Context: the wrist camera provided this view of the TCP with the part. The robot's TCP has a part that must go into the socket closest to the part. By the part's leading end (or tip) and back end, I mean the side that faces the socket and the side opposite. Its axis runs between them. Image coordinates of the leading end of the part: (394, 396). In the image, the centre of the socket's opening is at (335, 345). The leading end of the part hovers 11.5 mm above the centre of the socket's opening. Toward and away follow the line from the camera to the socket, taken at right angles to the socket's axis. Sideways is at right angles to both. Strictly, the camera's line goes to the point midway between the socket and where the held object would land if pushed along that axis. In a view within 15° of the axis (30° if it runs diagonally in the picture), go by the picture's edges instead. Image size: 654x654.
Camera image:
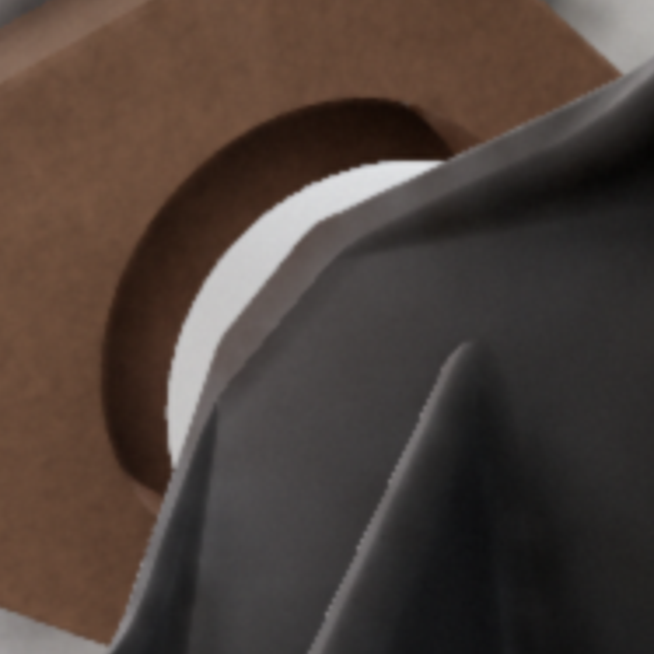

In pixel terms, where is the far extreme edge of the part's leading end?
(554, 517)
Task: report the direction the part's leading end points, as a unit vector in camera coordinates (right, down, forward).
[-0.23, -0.23, 0.94]
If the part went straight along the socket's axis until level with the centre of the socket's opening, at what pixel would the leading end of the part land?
(337, 352)
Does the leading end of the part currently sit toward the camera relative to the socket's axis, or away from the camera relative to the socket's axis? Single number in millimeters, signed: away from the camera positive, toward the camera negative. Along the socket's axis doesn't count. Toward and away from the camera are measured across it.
0.7
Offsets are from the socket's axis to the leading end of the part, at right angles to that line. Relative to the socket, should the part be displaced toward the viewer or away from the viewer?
Toward the viewer
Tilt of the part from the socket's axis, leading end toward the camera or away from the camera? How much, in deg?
14 degrees away
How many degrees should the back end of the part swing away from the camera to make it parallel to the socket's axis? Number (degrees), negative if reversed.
14
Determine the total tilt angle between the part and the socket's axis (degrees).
14
